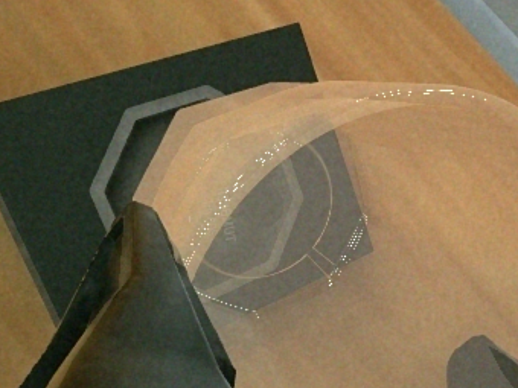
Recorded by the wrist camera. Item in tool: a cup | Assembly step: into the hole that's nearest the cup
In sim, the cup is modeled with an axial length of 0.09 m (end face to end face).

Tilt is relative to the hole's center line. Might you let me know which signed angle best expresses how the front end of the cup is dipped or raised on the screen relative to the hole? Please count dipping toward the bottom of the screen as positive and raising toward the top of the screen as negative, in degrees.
-15°

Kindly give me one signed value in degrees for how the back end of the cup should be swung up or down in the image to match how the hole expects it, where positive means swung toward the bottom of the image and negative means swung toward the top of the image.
-15°

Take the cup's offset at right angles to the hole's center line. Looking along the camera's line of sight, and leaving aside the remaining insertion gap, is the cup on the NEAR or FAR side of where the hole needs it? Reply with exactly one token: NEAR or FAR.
NEAR

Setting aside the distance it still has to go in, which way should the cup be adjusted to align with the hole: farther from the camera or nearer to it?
Farther

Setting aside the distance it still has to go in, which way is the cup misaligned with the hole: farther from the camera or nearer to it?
Nearer

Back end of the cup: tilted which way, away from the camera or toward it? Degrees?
Toward the camera, 6°

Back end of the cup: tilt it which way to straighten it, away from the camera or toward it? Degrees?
Away from the camera, 6°

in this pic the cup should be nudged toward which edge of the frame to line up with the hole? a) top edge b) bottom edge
a
